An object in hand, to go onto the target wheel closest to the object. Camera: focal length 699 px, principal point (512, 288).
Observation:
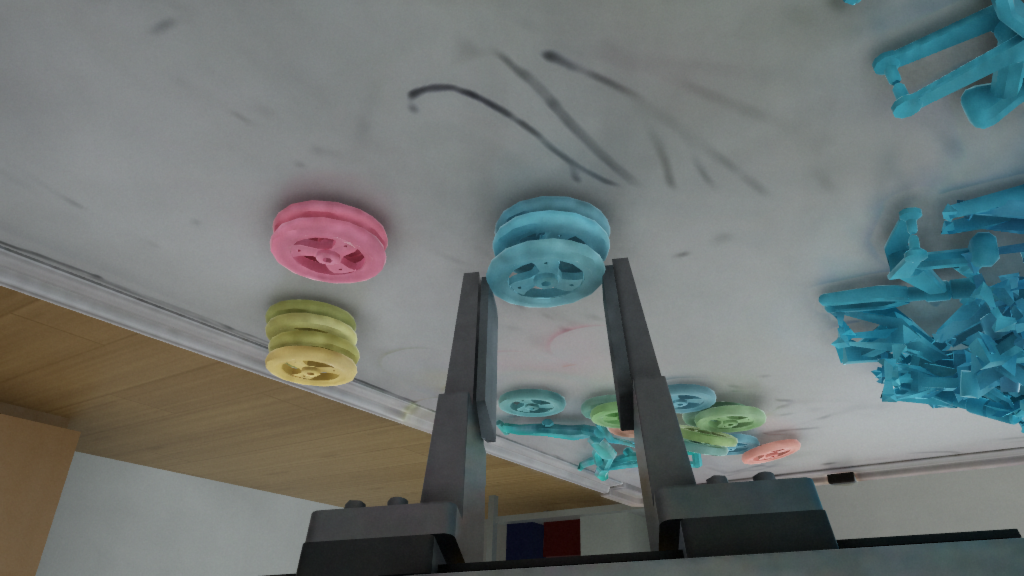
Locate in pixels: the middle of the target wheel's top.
(550, 255)

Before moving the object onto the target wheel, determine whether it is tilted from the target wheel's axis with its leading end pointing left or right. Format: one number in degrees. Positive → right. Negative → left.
-4

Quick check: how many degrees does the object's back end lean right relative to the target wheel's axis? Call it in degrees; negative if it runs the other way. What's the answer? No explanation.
4

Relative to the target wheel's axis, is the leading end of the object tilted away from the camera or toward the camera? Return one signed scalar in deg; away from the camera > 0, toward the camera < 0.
1

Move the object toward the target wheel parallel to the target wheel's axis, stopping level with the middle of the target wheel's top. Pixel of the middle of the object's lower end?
(545, 256)

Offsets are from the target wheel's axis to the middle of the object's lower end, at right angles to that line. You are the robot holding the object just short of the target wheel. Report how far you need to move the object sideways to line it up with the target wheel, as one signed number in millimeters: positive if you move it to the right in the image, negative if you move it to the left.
+1.5 mm

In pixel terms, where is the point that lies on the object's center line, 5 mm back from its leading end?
(546, 283)

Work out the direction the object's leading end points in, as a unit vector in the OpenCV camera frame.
[-0.04, -0.87, 0.49]

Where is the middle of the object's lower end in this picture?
(545, 267)

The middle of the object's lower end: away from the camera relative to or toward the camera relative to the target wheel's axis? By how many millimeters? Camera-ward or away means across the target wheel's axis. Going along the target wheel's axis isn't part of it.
0.6 mm away
